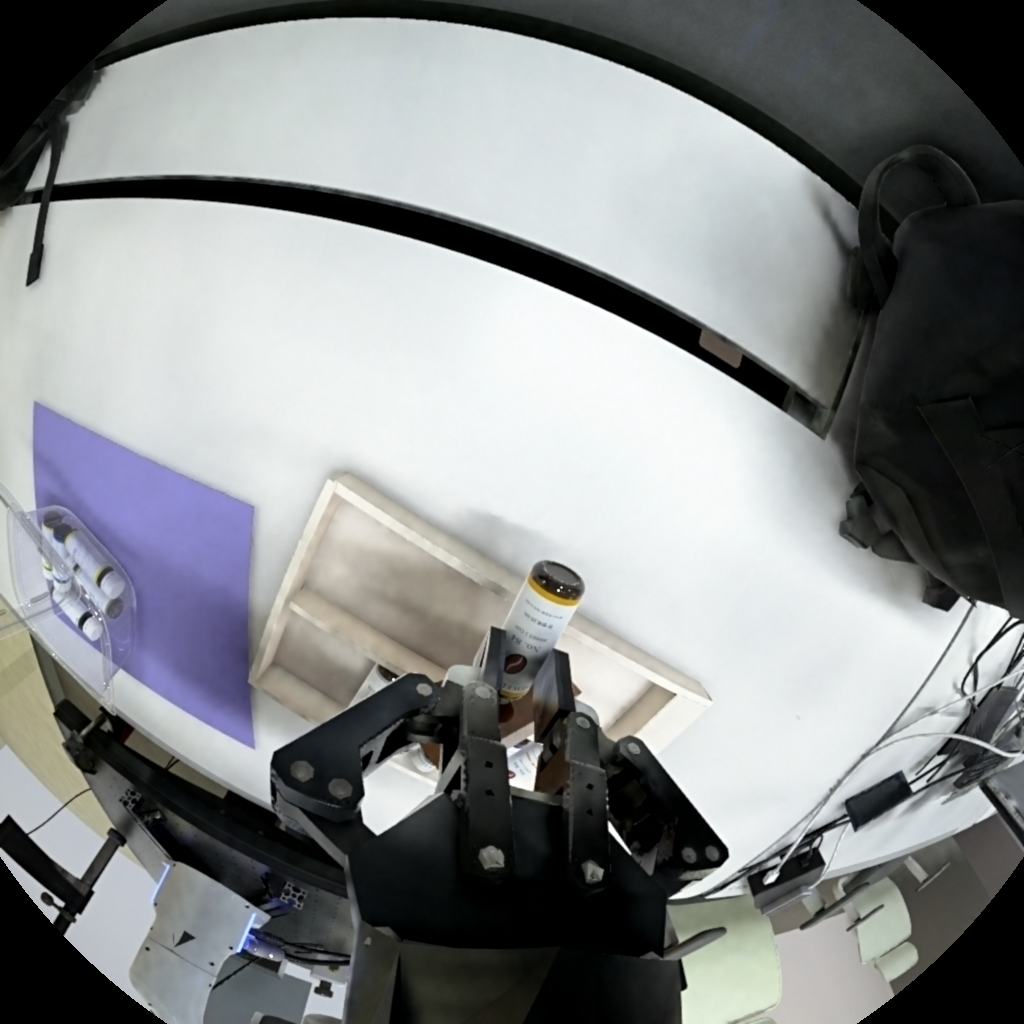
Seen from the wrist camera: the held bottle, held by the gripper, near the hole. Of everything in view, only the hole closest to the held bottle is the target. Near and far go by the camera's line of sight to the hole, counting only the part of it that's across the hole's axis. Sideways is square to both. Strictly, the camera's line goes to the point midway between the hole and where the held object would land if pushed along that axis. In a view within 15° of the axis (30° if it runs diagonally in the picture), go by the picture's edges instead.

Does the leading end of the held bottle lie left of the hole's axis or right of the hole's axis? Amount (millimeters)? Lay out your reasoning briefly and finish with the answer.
Leading end at (497, 691), hole at (493, 702)
Gap along the axis ≈ 8.4 mm
Pushed straight in, it lands at (488, 701)
Its miss has a component of 4.0 px left
Scale that way ≈ 2.06 px/mm
Offset = 4.0 / 2.06 = 1.9 mm
So: Left, 1.9 mm
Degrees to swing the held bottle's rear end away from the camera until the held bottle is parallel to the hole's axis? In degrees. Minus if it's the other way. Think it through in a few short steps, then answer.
If it were straight, the held bottle would be seen about 55° from end-on
It's seen about 49° from end-on
Its rear end leans 55 - 49 = 6° closer to the camera, so its leading end points farther from the camera
So: 6
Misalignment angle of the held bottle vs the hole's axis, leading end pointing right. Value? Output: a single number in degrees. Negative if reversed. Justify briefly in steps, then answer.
Leading end at (497, 691)
50 mm back along its center line: (542, 610)
If it were straight, that would be at (562, 618)
The difference has a component of 20.7 px left
At about 2.37 px/mm, that's 20.7 / 2.37 = 8.7 mm
Its rear end leans asin(8.7 / 50) = 10° that way, so its leading end points right
So: 10
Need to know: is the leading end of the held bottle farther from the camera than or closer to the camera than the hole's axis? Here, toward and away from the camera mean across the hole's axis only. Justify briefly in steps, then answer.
Leading end at (497, 691), hole at (493, 702)
Gap along the axis ≈ 8.4 mm
Pushed straight in, it lands at (488, 701)
Its miss has a component of 2.5 px closer to the camera
Scale that way ≈ 1.22 px/mm
Offset = 2.5 / 1.22 = 2.0 mm
So: Closer
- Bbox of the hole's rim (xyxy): [471, 683, 513, 722]
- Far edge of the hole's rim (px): (502, 692)
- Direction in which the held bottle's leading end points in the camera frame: [-0.38, 0.87, 0.31]
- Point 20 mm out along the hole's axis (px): (516, 677)
